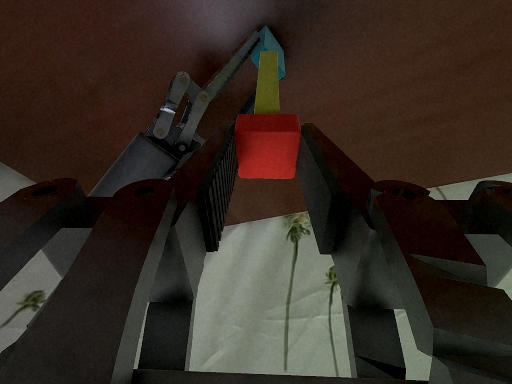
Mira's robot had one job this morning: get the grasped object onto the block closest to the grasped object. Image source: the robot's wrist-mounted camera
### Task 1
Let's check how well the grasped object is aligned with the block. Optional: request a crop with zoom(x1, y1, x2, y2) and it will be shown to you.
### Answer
zoom(220, 70, 340, 190)
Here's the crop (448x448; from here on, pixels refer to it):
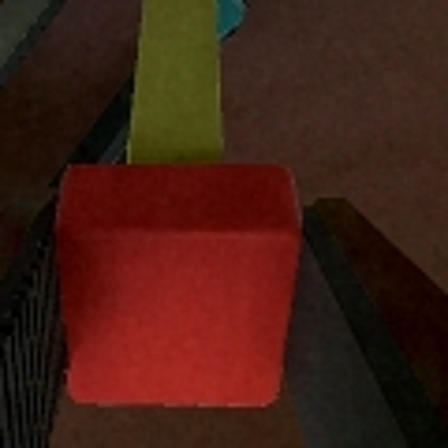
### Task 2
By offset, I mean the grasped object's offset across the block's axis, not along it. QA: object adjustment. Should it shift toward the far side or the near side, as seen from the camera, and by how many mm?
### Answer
Far side, 3.4 mm
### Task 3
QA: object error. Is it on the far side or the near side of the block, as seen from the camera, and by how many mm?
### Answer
Near side, 3.4 mm
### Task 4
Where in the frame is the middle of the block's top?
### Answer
[175, 238]
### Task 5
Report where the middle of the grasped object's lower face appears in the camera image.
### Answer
[175, 257]
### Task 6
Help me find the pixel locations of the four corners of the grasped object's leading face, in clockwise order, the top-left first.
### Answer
[61, 159], [295, 160], [268, 338], [77, 335]
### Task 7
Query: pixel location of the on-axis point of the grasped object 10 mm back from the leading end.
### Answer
[175, 303]
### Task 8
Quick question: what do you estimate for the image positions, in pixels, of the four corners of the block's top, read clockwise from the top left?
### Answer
[126, 153], [223, 151], [217, 310], [135, 310]
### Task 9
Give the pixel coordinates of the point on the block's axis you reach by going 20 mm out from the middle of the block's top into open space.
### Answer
[174, 325]
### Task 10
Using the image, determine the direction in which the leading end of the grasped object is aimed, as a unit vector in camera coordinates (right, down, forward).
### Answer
[0.03, -0.77, 0.64]
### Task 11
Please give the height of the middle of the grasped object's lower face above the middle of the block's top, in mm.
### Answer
9.3
